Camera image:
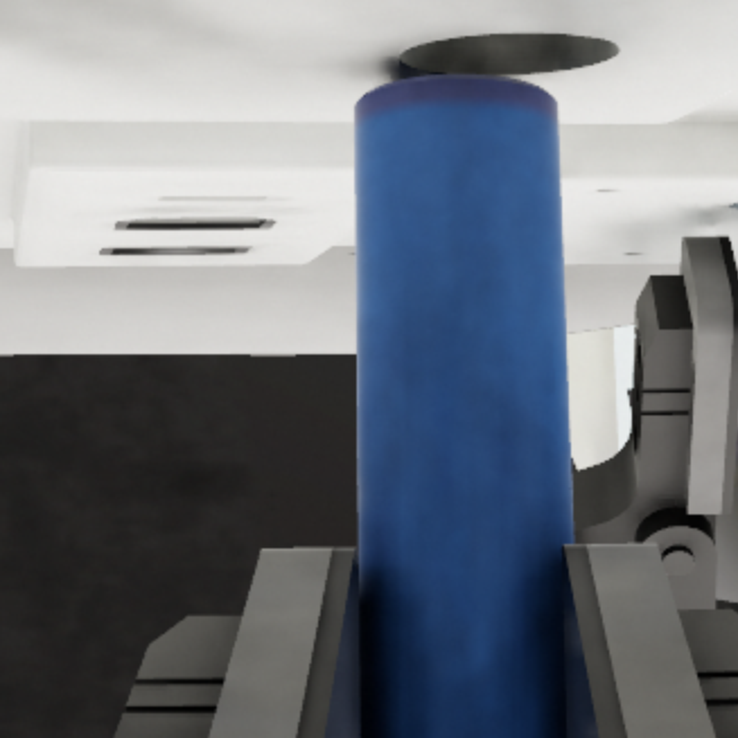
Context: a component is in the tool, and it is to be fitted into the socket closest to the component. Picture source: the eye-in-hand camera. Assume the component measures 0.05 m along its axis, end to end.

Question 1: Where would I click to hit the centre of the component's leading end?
(455, 101)
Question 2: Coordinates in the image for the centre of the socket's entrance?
(510, 56)
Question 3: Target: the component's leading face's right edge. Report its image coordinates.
(558, 99)
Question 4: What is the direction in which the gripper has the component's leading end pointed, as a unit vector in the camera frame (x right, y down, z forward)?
[-0.02, -0.97, 0.26]
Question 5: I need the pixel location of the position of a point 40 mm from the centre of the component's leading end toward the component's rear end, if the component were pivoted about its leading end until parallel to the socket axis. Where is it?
(472, 624)
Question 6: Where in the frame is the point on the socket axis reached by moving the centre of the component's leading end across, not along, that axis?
(511, 92)
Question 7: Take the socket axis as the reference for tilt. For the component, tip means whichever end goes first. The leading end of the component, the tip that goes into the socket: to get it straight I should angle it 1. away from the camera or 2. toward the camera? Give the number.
2
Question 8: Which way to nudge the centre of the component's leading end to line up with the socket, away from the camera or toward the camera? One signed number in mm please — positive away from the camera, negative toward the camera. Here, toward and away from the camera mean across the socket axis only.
-3
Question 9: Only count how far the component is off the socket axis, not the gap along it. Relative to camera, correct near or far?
Near
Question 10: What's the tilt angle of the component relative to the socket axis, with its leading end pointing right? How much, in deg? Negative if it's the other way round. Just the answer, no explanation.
1
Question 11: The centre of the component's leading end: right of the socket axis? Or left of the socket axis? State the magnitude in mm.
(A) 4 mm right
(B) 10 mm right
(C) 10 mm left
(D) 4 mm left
D
